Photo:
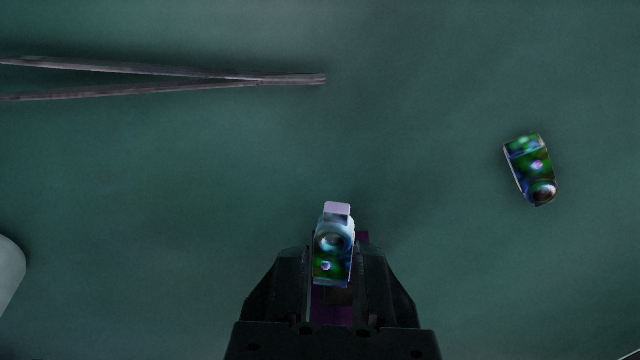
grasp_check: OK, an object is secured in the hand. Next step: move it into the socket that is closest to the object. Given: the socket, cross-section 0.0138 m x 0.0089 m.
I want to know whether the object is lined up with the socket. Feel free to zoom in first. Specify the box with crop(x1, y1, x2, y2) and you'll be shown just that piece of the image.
crop(260, 180, 400, 320)
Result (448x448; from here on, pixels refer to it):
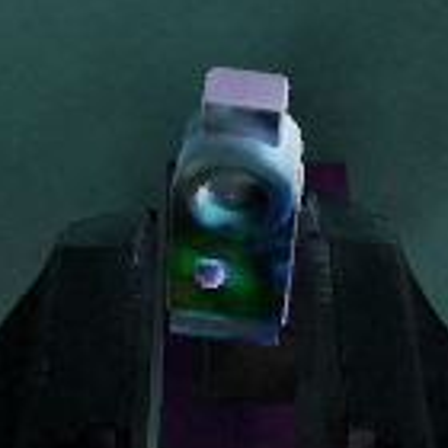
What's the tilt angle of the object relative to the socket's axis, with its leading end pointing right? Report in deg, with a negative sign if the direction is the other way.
-1.1
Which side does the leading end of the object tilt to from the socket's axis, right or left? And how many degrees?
1.1° left
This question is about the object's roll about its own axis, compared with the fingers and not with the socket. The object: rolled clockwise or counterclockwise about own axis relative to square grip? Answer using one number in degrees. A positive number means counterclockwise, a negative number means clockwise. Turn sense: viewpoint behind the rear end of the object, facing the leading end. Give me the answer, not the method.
-6.4
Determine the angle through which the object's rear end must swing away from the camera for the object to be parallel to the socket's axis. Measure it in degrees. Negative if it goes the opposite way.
0.7
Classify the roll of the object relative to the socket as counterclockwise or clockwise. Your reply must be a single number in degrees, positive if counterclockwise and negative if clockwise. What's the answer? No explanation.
-7.7
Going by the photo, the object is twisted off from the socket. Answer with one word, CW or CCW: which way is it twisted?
CW
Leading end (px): (227, 311)
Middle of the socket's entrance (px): (265, 365)
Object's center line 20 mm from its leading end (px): (237, 187)
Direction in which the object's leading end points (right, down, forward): [-0.04, 0.76, 0.65]
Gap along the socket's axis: 9.5 mm
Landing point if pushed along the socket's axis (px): (224, 364)
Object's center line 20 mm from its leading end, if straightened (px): (233, 185)
